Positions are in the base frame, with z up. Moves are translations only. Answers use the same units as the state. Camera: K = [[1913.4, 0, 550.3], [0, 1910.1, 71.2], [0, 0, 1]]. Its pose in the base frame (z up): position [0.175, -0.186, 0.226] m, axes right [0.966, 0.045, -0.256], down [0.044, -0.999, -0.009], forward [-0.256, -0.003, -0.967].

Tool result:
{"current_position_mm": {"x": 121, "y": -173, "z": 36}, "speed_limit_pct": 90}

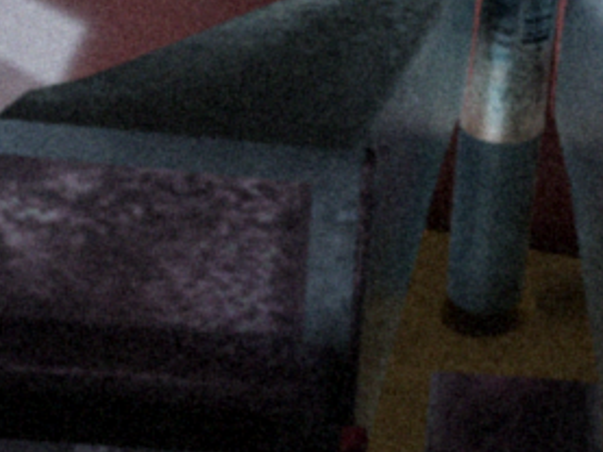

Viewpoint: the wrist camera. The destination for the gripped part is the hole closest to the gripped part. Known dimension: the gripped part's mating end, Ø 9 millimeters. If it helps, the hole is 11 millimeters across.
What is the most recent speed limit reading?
90%
